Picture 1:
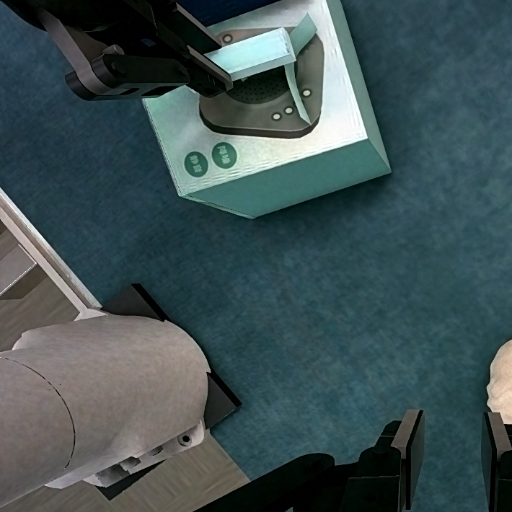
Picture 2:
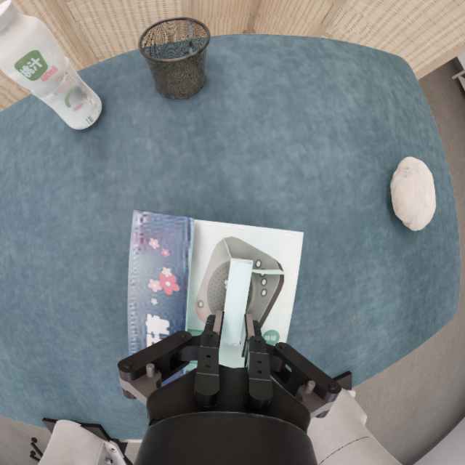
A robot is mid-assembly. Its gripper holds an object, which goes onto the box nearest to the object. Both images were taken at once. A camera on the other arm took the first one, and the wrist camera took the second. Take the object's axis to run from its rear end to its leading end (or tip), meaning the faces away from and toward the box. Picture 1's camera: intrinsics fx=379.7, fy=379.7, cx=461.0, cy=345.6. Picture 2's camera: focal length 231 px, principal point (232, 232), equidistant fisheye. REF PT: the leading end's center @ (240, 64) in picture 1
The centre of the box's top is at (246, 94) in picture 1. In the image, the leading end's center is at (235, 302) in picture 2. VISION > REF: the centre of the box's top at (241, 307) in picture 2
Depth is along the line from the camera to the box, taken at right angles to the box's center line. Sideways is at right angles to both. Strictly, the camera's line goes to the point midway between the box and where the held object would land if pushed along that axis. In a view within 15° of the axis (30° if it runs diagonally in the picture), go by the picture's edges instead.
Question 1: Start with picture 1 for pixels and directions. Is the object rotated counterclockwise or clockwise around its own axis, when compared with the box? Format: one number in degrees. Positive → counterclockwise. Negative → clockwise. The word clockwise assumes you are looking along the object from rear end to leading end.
-0.7

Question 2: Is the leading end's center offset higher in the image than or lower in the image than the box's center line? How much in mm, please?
higher, 13.4 mm

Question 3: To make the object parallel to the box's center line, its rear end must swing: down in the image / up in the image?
down

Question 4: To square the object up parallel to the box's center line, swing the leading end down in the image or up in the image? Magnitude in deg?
up, 2.5 degrees

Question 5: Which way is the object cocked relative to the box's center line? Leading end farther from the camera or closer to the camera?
closer

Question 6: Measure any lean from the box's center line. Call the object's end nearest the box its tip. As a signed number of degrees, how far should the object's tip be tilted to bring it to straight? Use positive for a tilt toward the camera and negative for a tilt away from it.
-6.5°
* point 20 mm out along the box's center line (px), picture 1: (231, 81)
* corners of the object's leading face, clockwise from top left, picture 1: (186, 68), (289, 34), (296, 60), (194, 94)
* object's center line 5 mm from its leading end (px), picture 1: (236, 60)
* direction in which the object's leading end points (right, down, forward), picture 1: [0.06, -0.08, 1.00]
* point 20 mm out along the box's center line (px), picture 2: (244, 314)
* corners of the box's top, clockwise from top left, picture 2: (193, 218), (304, 232), (279, 373), (180, 370)
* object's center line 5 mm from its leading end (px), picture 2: (235, 304)
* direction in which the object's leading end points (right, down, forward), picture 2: [0.00, -0.02, 1.00]
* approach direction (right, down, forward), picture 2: [-0.12, -0.01, 0.99]
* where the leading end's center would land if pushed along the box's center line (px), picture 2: (233, 297)
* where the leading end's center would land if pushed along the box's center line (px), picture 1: (254, 77)
